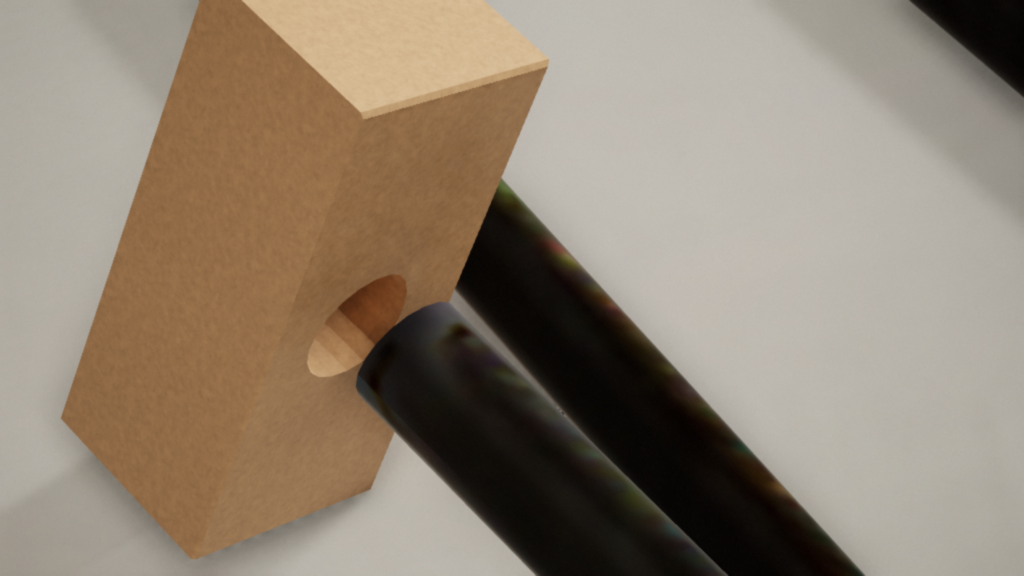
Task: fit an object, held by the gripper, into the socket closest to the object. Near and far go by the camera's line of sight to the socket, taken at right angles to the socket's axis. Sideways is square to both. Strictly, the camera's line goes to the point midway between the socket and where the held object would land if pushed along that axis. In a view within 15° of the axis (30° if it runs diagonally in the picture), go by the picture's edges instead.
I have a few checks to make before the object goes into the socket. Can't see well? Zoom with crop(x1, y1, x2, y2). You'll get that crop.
crop(160, 36, 700, 576)
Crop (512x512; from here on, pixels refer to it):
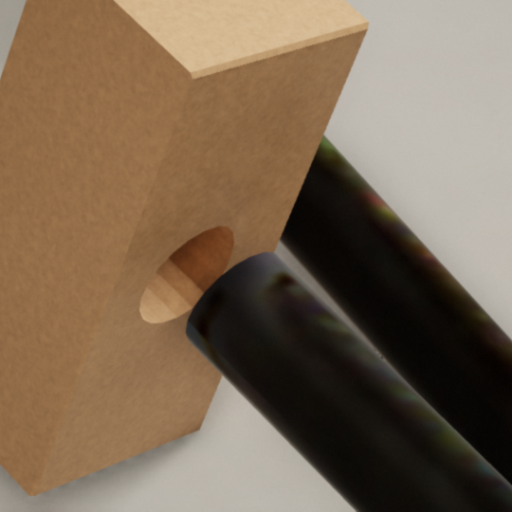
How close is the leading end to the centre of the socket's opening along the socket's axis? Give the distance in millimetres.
9.2 mm
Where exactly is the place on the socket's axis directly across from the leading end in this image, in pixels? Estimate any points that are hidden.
(226, 312)
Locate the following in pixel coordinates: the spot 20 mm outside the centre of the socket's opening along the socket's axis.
(271, 357)
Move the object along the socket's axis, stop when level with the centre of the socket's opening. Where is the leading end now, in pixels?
(195, 260)
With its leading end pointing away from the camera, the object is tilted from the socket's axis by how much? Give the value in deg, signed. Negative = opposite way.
1
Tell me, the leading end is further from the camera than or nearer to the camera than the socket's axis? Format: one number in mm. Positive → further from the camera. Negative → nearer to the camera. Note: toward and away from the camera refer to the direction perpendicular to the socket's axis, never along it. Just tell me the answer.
-1.7
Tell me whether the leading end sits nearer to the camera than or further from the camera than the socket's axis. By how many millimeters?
nearer, 1.7 mm
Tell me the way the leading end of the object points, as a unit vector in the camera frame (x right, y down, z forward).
[-0.64, -0.62, 0.45]
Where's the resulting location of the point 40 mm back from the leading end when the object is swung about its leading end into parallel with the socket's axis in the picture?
(406, 468)
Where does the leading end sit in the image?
(233, 297)
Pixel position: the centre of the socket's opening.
(188, 274)
